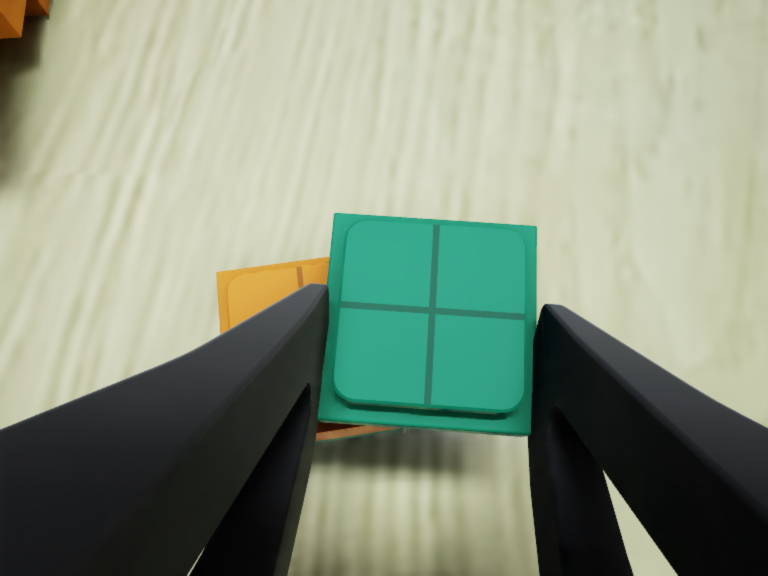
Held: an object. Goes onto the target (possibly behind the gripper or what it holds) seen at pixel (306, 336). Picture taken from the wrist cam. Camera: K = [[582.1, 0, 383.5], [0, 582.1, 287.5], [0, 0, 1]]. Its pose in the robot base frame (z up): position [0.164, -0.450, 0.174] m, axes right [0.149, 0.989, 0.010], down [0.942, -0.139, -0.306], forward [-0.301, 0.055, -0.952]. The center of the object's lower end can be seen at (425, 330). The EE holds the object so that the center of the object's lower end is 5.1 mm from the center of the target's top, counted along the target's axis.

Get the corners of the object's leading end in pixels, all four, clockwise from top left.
(338, 233), (523, 245), (521, 437), (320, 422)
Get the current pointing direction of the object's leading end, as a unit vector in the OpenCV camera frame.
[0.00, 0.26, 0.96]
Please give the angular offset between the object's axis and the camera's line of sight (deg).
12
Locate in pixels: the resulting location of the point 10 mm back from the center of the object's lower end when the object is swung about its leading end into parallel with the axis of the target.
(431, 314)
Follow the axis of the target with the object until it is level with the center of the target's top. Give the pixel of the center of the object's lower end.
(423, 337)
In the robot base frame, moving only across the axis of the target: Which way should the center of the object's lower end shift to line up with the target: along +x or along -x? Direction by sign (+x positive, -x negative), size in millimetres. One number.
-3
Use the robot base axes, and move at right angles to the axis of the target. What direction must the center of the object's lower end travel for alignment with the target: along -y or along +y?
-y
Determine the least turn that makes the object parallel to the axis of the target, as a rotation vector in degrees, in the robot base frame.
[-1, -2, 0]
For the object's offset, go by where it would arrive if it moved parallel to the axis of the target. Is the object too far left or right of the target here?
right
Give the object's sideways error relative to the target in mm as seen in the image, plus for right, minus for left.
+20 mm
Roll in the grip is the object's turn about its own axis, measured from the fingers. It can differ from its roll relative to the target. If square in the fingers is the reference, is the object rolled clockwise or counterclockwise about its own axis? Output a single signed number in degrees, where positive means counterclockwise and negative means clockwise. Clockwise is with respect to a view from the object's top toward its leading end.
+1
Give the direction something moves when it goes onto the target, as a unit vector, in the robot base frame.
[0.00, 0.00, -1.00]
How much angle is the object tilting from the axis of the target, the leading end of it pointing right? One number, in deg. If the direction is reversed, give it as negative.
+1
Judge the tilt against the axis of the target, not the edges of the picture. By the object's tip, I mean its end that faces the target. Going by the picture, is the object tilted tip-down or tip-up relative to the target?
tip-up
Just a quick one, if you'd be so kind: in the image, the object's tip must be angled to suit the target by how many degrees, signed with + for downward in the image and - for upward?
+3°
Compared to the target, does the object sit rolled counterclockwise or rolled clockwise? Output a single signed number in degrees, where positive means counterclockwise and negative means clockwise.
-13
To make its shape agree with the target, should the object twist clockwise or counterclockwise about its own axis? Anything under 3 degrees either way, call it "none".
Counterclockwise
